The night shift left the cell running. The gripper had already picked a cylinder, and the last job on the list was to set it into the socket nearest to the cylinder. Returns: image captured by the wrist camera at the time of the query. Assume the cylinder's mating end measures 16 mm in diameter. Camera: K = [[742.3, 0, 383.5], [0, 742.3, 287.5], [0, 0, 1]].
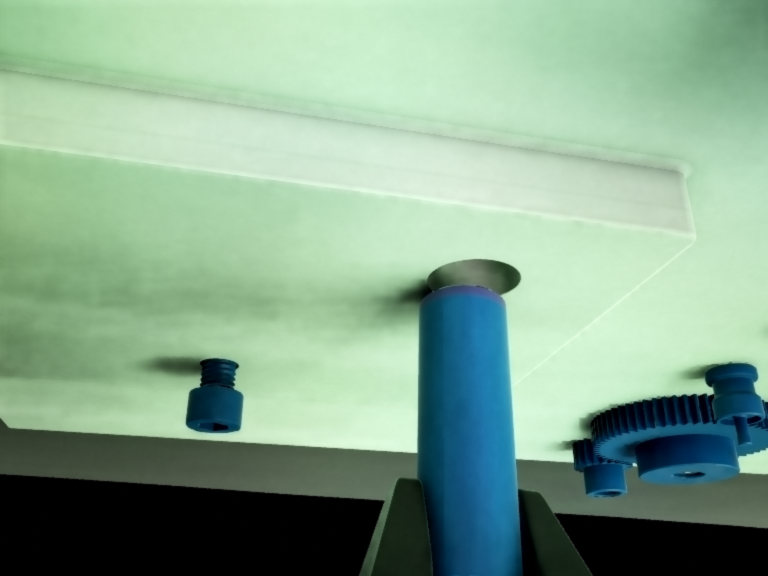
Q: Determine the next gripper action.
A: Swing the cylinder's rear end 7 deg away from the viewer, pivoting on its leading end. Shift the cylinder 2.2 mm to the right and 3.0 mm toward the viewer. Then push it straight in.
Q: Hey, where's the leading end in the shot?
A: (462,306)
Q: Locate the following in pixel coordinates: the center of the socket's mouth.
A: (473,281)
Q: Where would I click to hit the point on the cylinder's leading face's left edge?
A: (419,307)
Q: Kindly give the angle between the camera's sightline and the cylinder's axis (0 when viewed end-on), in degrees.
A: 59 deg
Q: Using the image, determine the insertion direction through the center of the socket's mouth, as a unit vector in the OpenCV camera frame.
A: [0.01, -0.90, 0.43]
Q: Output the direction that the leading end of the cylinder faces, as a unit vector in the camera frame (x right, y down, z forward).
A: [0.04, -0.85, 0.53]
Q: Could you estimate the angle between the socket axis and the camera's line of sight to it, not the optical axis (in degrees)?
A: 64 deg
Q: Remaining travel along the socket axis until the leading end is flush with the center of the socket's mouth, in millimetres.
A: 3.6 mm
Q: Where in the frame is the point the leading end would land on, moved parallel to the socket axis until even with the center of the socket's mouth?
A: (461,288)
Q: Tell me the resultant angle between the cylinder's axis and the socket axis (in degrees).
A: 7 deg
